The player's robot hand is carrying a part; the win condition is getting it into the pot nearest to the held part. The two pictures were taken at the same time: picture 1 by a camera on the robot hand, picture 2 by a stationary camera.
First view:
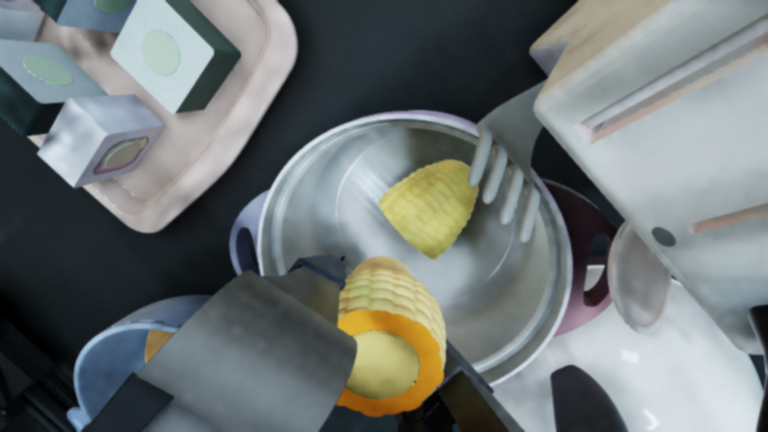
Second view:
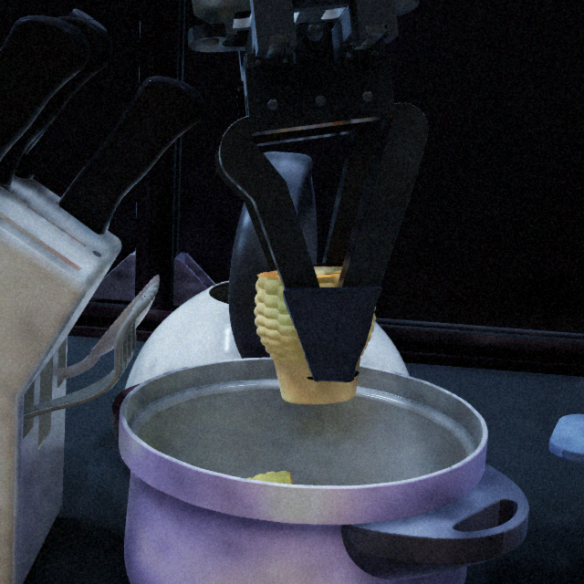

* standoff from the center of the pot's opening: 7.6 mm
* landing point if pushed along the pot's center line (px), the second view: (317, 421)
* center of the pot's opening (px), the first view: (402, 274)
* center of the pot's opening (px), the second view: (303, 416)
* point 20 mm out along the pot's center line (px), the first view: (393, 306)
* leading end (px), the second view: (318, 397)
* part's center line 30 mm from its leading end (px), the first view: (378, 344)
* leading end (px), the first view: (382, 284)

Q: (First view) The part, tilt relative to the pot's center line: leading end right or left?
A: left
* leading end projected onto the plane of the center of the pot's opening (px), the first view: (386, 273)

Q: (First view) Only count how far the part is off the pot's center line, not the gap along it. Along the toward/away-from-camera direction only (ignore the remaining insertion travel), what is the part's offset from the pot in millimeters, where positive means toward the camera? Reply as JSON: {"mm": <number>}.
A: {"mm": -1.7}

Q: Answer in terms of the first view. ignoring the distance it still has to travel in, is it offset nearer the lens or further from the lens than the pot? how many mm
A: further from the lens, 1.7 mm

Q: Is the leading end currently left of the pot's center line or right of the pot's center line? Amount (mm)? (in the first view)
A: left, 5.5 mm

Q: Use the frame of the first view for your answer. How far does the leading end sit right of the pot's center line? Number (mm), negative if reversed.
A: -5.5
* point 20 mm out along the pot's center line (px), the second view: (307, 353)
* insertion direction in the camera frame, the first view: [0.19, -0.35, 0.92]
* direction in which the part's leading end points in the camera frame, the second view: [0.05, 0.99, 0.11]

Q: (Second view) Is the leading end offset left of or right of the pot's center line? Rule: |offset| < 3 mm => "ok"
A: right

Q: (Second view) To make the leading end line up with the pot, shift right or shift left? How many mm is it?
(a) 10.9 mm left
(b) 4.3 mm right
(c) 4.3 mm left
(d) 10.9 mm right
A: c

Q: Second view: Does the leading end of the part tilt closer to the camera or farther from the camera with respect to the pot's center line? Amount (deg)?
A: closer, 7 deg
